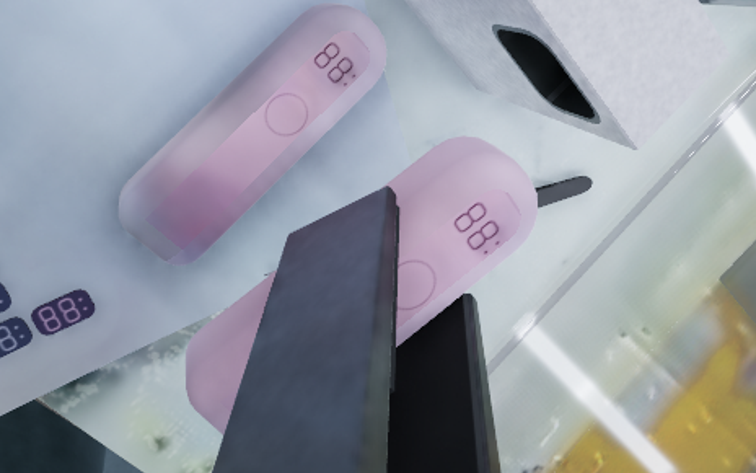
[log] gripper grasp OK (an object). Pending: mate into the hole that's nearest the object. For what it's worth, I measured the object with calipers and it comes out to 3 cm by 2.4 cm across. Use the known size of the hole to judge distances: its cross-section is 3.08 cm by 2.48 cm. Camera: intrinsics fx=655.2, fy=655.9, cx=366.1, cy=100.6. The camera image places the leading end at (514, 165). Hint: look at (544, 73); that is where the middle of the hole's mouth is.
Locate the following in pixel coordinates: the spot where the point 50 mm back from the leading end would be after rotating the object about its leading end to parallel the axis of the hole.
(376, 305)
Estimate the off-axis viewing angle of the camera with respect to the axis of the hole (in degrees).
72°
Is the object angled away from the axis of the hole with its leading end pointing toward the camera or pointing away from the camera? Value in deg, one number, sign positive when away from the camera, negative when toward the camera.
0
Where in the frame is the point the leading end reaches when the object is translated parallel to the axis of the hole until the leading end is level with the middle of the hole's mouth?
(577, 101)
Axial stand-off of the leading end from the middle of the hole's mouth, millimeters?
23.7 mm
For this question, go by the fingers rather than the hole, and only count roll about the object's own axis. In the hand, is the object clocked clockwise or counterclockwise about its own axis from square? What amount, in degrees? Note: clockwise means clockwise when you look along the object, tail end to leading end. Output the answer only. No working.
0°
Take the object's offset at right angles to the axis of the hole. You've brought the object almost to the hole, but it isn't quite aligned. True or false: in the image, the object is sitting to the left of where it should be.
False
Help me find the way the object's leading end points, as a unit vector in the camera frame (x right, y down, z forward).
[0.79, -0.61, 0.07]
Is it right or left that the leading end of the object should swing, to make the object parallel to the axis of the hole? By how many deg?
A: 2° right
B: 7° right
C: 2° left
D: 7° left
D
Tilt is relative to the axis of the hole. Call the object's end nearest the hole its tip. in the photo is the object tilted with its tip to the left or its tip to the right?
right
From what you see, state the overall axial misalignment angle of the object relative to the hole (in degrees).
7°
